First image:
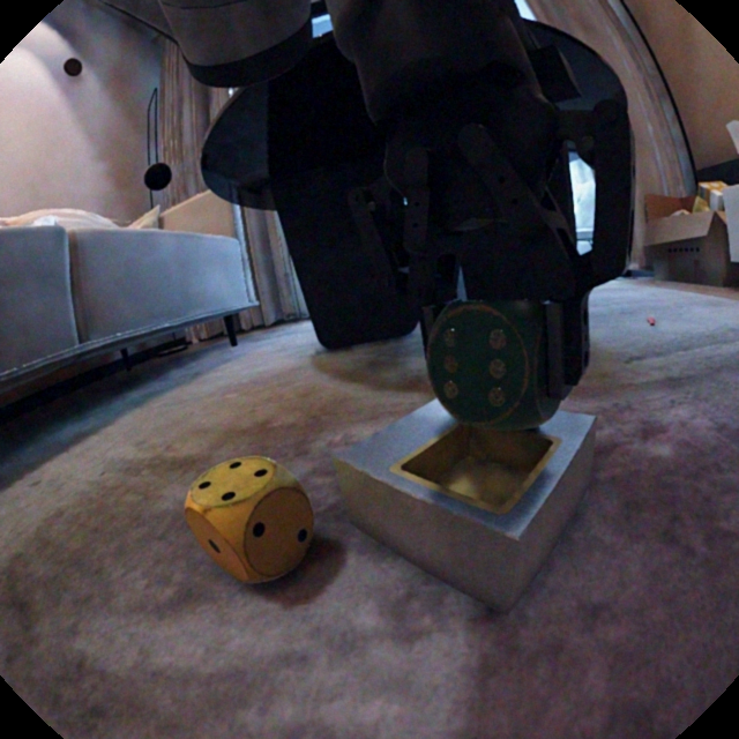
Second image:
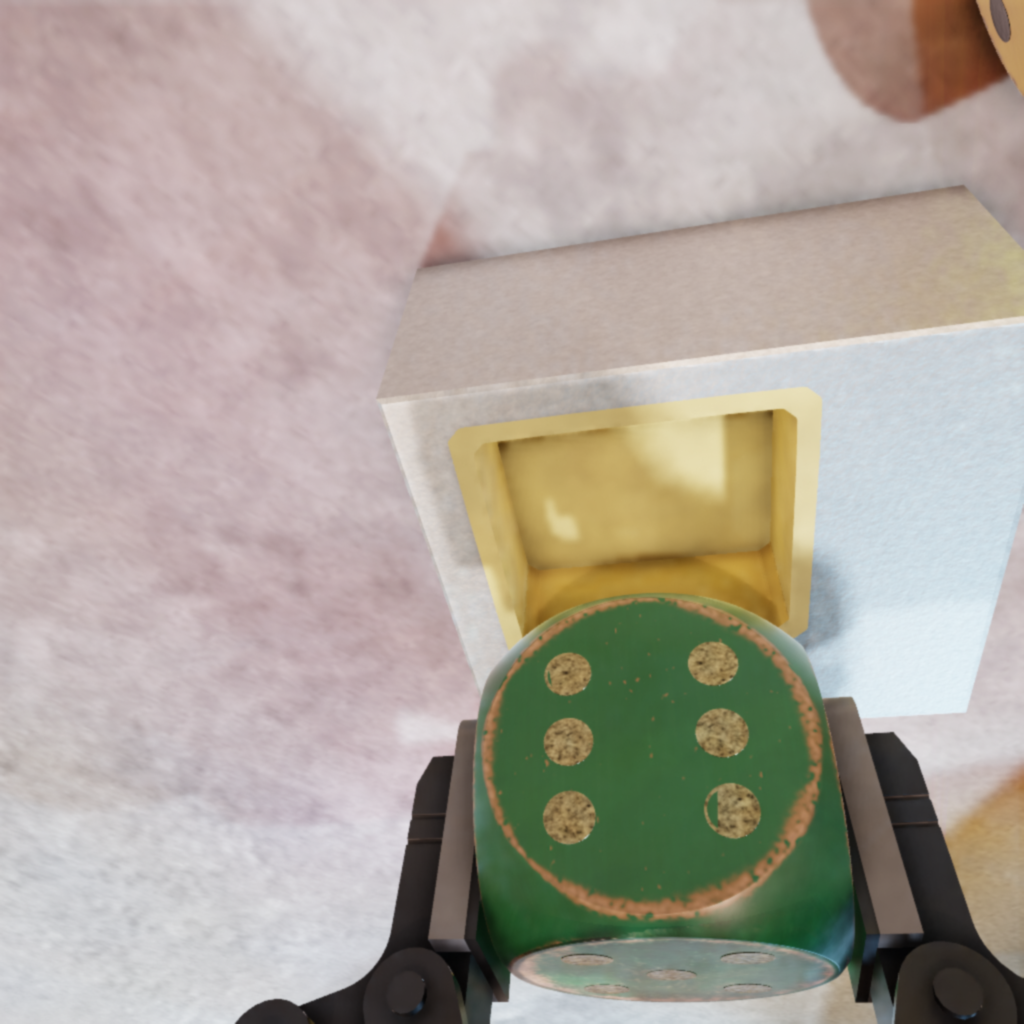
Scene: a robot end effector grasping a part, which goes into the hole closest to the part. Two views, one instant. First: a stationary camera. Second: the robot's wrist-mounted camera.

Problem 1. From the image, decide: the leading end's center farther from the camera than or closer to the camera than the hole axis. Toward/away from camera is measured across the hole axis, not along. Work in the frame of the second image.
farther
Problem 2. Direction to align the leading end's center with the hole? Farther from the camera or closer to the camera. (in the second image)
closer
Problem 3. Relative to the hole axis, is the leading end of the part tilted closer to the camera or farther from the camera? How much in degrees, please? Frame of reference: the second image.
closer, 10°
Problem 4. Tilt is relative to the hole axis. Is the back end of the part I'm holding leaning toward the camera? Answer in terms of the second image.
No.
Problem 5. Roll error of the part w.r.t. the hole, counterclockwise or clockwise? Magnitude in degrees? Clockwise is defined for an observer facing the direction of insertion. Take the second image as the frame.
counterclockwise, 1°
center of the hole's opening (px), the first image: [479, 455]
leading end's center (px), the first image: [500, 414]
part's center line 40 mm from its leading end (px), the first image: [501, 324]
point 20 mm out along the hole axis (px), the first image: [477, 414]
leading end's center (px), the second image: [647, 662]
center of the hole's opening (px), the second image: [642, 543]
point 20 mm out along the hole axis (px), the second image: [649, 630]
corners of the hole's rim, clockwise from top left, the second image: [468, 444], [798, 405], [789, 627], [524, 647]
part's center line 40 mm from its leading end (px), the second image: [666, 903]
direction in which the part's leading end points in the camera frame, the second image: [0.03, -0.78, 0.62]
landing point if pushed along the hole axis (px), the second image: [643, 608]
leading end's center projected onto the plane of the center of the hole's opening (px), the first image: [501, 439]
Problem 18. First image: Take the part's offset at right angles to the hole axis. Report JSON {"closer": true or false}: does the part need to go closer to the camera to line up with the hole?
{"closer": true}
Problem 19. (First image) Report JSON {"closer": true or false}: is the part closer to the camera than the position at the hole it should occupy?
{"closer": false}
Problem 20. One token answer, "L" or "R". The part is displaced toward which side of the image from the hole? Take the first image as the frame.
R
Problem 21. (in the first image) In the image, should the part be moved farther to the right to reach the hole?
No
